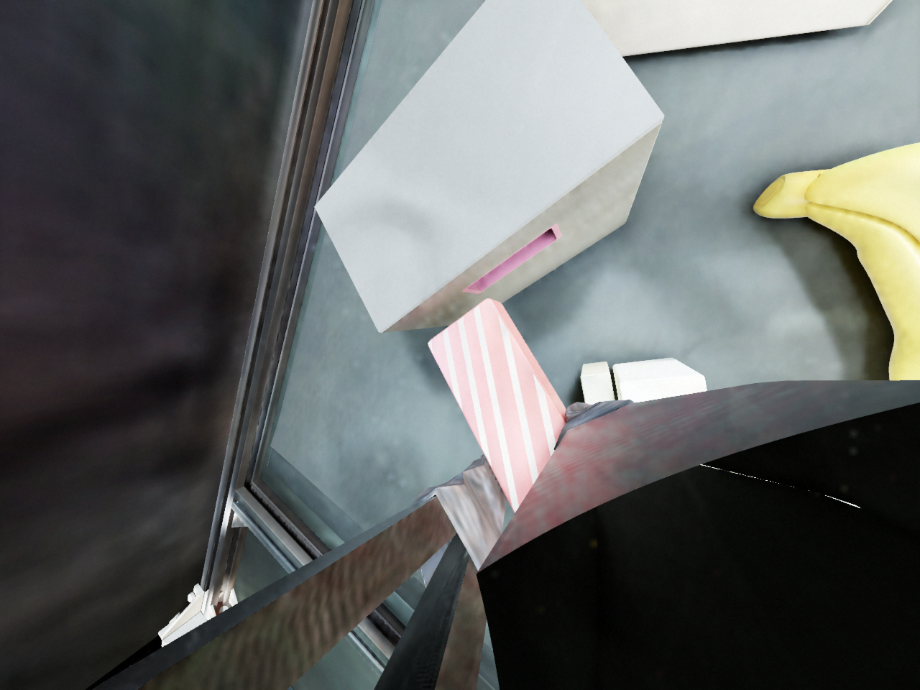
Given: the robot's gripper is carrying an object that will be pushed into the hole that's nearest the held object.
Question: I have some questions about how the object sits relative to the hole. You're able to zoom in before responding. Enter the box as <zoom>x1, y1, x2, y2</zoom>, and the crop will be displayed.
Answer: <zoom>270, 210, 610, 550</zoom>
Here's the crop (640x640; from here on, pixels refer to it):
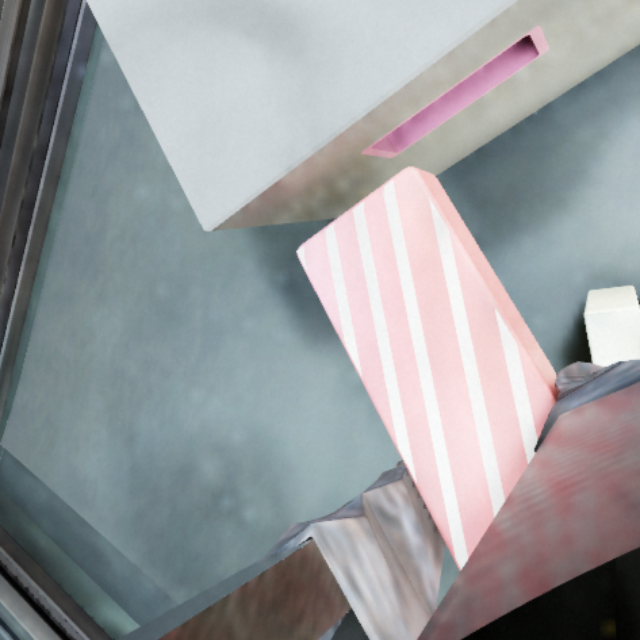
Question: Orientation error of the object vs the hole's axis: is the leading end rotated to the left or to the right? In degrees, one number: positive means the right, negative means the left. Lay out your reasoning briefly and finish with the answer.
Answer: Leading end at (361, 210)
30 mm back along its center line: (454, 375)
If it were straight, that would be at (452, 373)
The difference has a component of 3.9 px to the right
At about 6.42 px/mm, that's 3.9 / 6.42 = 0.6 mm
Its back end leans asin(0.6 / 30) = 1° that way, so its leading end points to the left
Answer: -1
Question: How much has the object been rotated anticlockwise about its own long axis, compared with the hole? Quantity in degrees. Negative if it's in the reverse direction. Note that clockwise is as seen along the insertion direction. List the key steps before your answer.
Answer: Across its leading end, its midline runs from (307, 249) to (422, 165)
Matched to the hole, that would run from (308, 249) to (422, 165)
So it's rolled about 1° clockwise
Answer: -1
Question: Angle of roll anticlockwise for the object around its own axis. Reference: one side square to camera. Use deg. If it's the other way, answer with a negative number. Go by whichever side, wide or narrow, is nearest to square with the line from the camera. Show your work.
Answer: Across its leading end, its midline runs from (307, 249) to (422, 165)
Square to the camera, that would run from (296, 247) to (428, 172)
So it's rolled about 21° anticlockwise
Answer: 21
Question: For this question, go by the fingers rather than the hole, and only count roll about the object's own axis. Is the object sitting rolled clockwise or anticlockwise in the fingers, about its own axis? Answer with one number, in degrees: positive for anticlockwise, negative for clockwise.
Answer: -1
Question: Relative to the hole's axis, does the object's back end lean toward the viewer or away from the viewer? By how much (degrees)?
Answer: 7° toward
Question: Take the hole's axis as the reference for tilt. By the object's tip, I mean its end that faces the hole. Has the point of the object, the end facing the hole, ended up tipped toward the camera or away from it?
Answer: Away from it
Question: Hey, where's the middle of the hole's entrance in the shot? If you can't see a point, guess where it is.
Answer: (454, 101)
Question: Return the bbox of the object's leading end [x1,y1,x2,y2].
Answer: [292, 161, 432, 249]
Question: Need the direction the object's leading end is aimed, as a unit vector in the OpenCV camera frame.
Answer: [-0.47, -0.85, 0.23]
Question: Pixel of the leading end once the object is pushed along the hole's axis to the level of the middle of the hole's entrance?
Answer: (337, 166)
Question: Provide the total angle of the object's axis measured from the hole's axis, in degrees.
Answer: 7
